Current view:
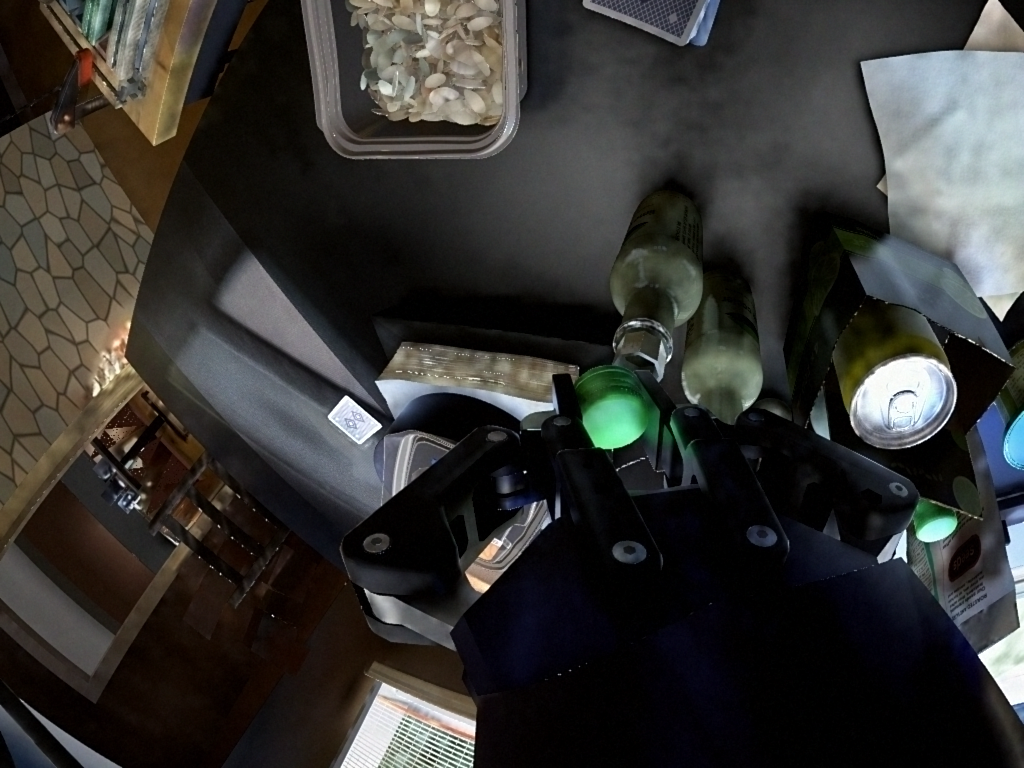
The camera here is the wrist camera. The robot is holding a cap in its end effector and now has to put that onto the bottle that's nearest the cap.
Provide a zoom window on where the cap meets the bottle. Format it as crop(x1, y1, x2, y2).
crop(520, 300, 680, 460)
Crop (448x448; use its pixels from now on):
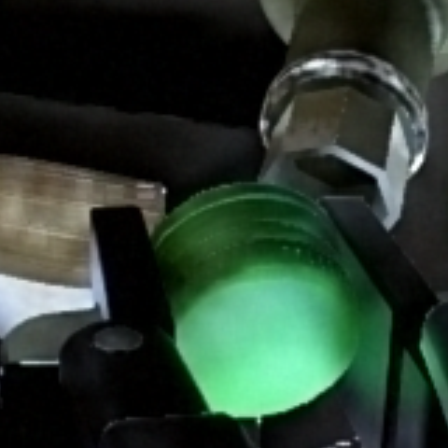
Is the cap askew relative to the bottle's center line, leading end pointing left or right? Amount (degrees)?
21° left
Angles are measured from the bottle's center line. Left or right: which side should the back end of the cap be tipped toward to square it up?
Left
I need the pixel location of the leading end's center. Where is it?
(238, 255)
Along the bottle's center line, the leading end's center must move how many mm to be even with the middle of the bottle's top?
18.5 mm
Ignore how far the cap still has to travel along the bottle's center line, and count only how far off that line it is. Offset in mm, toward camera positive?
3.4 mm
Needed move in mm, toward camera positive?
-3.4 mm
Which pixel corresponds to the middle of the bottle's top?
(327, 203)
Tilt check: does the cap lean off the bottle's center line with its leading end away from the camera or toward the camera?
Away
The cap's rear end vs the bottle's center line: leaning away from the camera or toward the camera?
Toward
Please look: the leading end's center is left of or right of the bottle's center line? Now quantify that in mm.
9.6 mm left
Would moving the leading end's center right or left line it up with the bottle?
Right
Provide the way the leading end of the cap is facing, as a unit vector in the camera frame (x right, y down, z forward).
[-0.01, -0.63, 0.77]
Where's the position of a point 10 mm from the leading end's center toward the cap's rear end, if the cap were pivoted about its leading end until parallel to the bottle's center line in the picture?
(221, 310)
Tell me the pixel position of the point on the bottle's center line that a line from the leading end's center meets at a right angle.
(304, 294)
